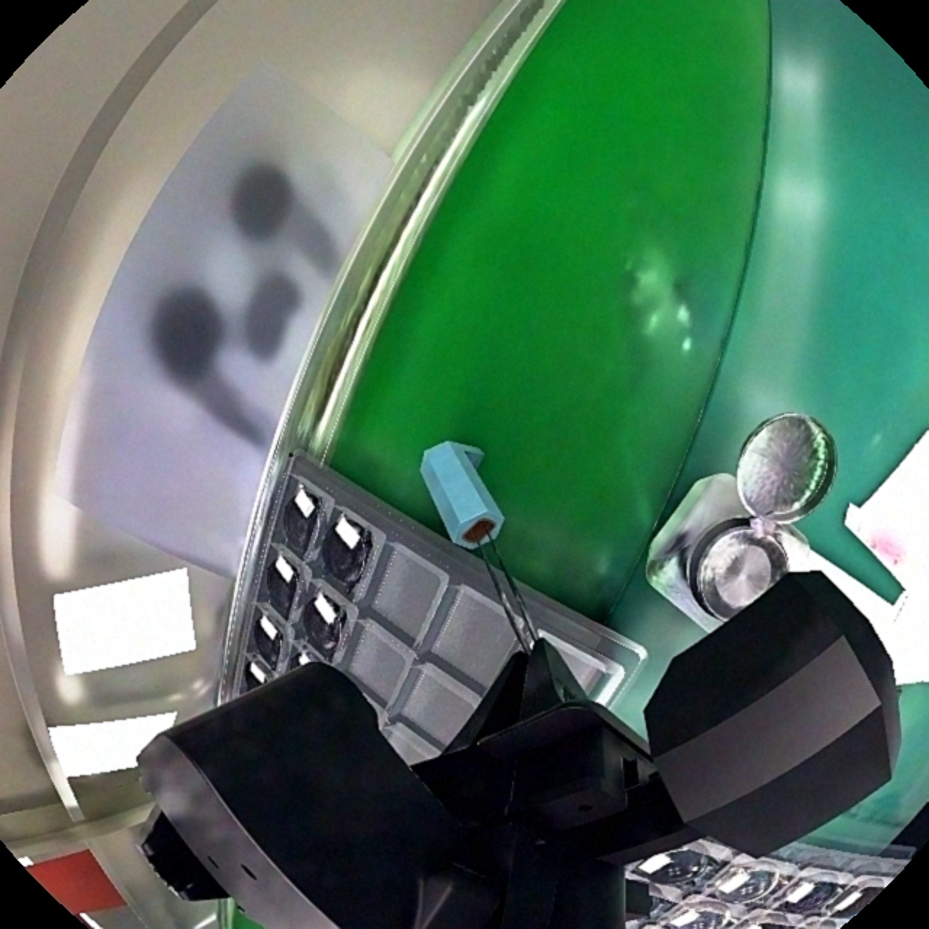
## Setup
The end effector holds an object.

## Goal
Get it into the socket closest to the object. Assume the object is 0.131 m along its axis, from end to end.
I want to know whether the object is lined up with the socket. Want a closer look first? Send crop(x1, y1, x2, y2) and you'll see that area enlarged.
crop(390, 490, 540, 640)
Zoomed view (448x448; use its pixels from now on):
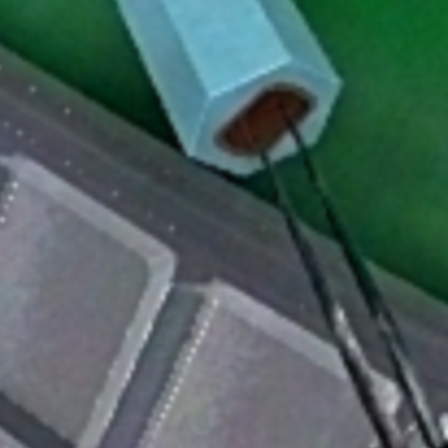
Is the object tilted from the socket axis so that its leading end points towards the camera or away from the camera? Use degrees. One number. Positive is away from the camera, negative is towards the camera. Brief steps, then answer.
Leading end at (265, 111)
50 mm back along its center line: (390, 387)
If it were straight, that would be at (403, 369)
The difference has a component of 10.5 px away from the camera
At about 2.67 px/mm, that's 10.5 / 2.67 = 3.9 mm
Its tail end leans asin(3.9 / 50) = 4° that way, so its leading end points towards the camera
=> -4
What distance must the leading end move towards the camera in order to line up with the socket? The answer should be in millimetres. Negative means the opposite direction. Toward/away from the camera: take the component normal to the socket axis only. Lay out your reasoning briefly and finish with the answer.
Leading end at (265, 111), socket at (266, 121)
Gap along the axis ≈ 1.1 mm
Pushed straight in, it lands at (262, 106)
Its miss has a component of 14.8 px towards the camera
Scale that way ≈ 3.63 px/mm
Offset = 14.8 / 3.63 = 4.1 mm
=> -4.1
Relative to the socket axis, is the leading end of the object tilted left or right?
Right
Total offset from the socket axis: 4.1 mm
